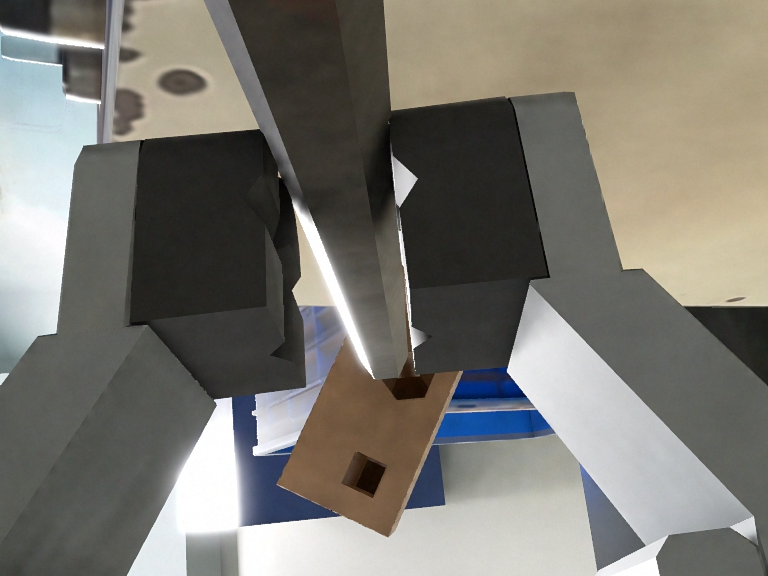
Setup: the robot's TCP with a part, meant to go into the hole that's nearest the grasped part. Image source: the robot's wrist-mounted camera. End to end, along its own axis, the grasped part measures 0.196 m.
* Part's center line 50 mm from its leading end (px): (370, 303)
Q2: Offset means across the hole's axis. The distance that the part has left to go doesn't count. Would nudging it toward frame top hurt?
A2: Yes
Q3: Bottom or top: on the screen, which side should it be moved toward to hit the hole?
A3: bottom
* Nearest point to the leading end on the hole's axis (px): (406, 365)
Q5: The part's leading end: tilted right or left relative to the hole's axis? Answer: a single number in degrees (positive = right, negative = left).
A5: -1
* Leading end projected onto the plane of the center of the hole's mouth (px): (387, 369)
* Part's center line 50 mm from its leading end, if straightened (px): (367, 299)
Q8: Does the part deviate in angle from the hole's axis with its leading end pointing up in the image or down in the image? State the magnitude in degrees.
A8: Up, 1°
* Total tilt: 1°
